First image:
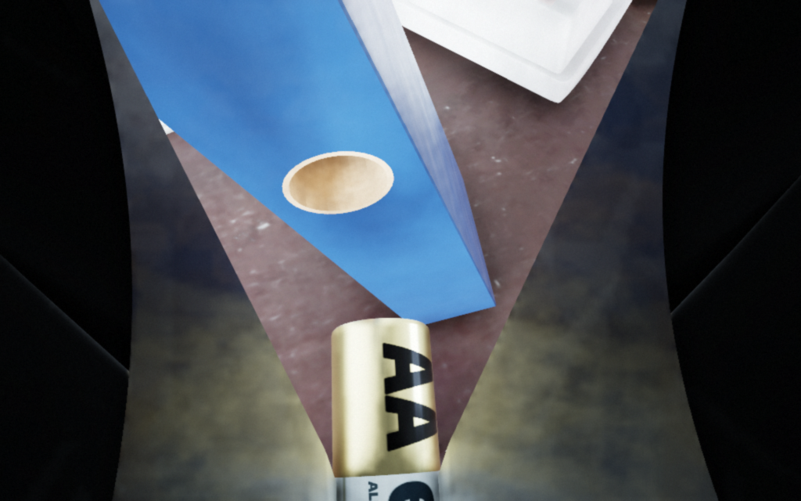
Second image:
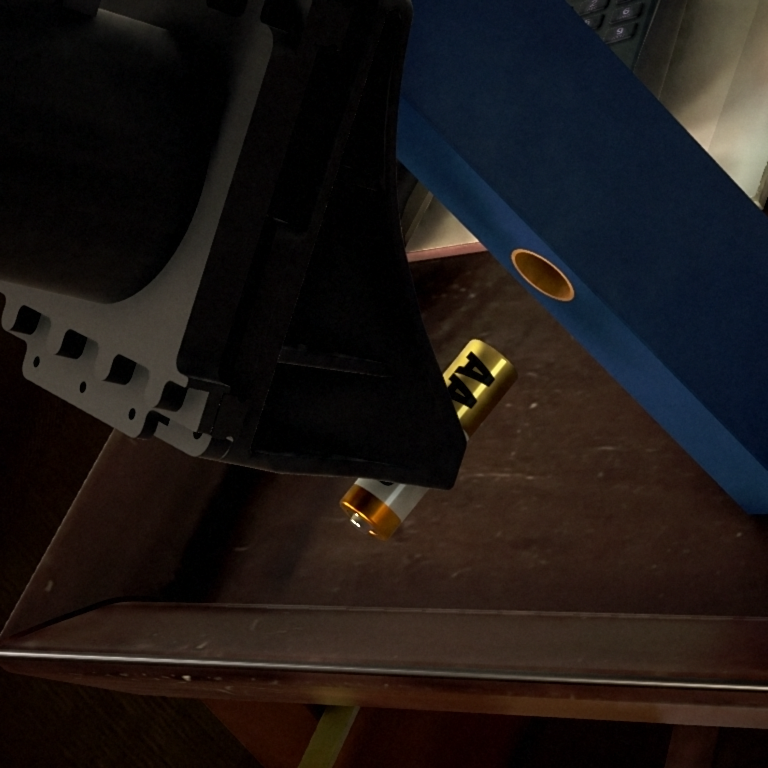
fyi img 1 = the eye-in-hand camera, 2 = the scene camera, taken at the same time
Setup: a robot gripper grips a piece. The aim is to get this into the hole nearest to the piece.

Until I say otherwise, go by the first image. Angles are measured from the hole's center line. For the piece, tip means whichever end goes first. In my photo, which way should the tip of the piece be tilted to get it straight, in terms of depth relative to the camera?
Away from the camera
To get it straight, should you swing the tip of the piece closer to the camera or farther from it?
farther
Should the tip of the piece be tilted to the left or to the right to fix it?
The tip should be tilted to the left.
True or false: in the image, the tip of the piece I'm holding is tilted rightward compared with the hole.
True
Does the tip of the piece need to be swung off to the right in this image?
No.
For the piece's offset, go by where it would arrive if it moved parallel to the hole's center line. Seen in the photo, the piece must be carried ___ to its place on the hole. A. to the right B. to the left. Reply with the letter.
B
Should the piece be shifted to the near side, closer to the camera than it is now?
Yes
